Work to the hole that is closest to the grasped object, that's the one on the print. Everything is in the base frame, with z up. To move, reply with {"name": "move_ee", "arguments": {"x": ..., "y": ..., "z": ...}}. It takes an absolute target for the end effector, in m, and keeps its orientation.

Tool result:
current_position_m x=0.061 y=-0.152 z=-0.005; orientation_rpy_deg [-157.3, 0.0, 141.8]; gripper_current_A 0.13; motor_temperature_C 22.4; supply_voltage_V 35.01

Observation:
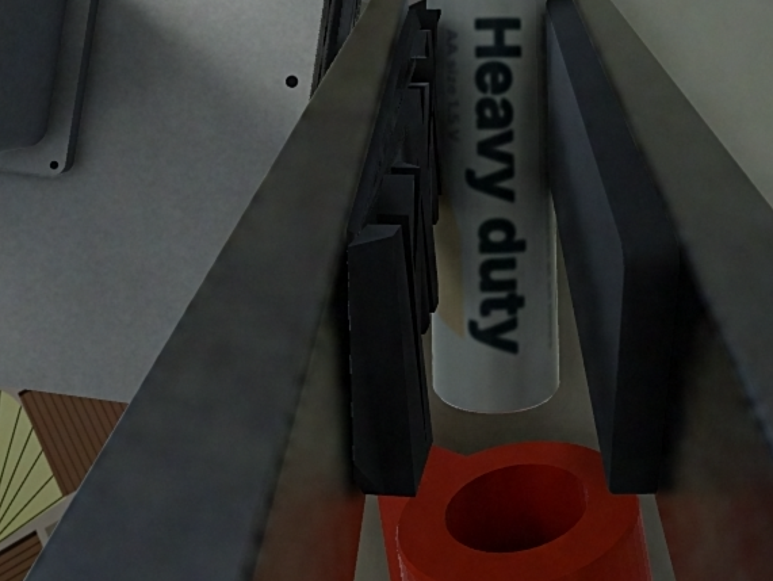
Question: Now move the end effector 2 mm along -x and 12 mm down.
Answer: {"name": "move_ee", "arguments": {"x": 0.059, "y": -0.152, "z": -0.017}}
